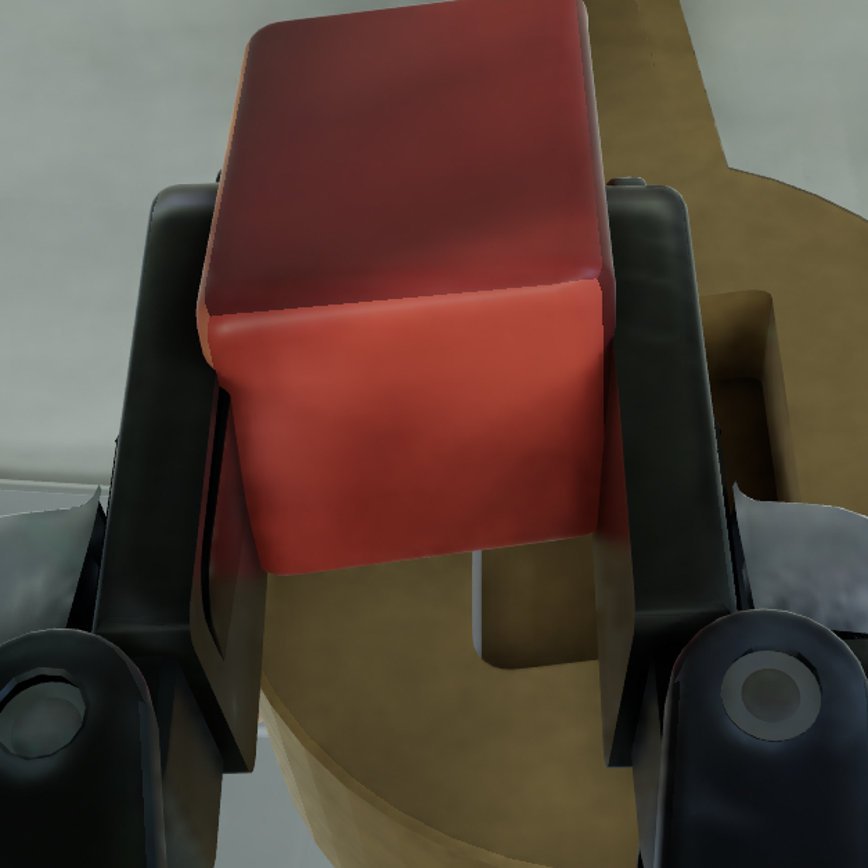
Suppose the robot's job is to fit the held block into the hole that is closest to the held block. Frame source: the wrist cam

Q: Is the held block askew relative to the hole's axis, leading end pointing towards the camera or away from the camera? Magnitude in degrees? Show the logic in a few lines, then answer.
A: Leading end at [440, 400]
20 mm back along its center line: [419, 211]
If it were straight, that would be at [420, 247]
The difference has a component of 39.6 px away from the camera
At about 10.36 px/mm, that's 39.6 / 10.36 = 3.8 mm
Its tail end leans asin(3.8 / 20) = 11° that way, so its leading end points towards the camera
=> towards, 11°
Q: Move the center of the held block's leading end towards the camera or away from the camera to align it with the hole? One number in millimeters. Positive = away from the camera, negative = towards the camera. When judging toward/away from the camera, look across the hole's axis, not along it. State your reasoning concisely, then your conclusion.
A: Leading end at [440, 400], hole at [633, 465]
Gap along the axis ≈ 33.9 mm
Pushed straight in, it lands at [465, 598]
Its miss has a component of 123.7 px towards the camera
Scale that way ≈ 8.88 px/mm
Offset = 123.7 / 8.88 = 13.9 mm
=> 13.9
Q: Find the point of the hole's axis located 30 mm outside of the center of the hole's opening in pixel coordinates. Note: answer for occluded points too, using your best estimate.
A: [636, 284]
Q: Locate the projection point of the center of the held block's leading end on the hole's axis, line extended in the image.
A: [637, 257]
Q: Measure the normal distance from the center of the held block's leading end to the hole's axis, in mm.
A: 22.2 mm
